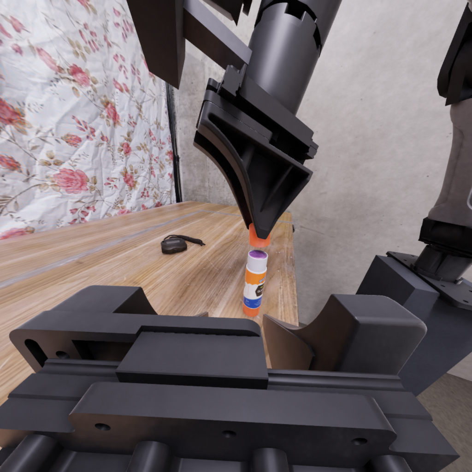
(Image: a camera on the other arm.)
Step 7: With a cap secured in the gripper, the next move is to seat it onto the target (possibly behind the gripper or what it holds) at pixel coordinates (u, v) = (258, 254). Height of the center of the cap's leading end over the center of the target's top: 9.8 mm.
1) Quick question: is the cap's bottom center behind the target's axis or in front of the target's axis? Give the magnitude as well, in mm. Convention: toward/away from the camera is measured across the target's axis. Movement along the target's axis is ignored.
Hard to tell from this view: somewhere between 11.0 mm behind and 22.0 mm behind. A closer look or another angle would help.
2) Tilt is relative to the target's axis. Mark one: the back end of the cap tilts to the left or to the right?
left
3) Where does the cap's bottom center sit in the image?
(259, 242)
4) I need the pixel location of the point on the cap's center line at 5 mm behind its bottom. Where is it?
(259, 239)
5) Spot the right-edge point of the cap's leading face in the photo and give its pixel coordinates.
(270, 242)
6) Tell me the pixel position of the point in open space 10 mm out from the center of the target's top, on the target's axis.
(258, 247)
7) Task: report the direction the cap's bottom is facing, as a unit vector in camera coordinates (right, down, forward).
[0.06, 0.91, 0.42]
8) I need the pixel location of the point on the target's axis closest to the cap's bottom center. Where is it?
(258, 247)
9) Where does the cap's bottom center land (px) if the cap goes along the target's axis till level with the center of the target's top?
(258, 249)
